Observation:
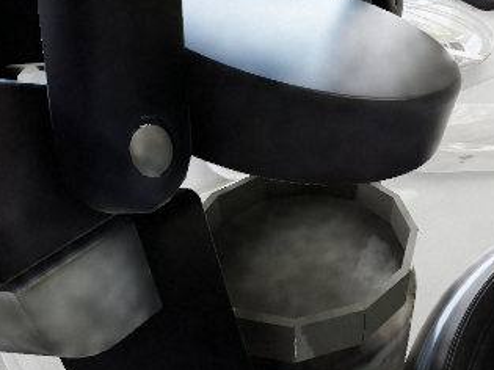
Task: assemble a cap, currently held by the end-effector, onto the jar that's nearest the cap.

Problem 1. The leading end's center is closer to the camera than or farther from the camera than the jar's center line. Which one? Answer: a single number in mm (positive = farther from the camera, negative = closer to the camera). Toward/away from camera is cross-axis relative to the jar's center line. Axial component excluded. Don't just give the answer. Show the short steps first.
Leading end at [295, 94], jar at [305, 230]
Gap along the axis ≈ 24.6 mm
Pushed straight on, it lands at [297, 222]
Its miss has a component of 7.8 px farther from the camera
Scale that way ≈ 3.94 px/mm
Offset = 7.8 / 3.94 = 2.0 mm
=> 2.0
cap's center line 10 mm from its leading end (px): [308, 29]
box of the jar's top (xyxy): [177, 165, 417, 326]
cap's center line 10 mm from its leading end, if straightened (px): [294, 28]
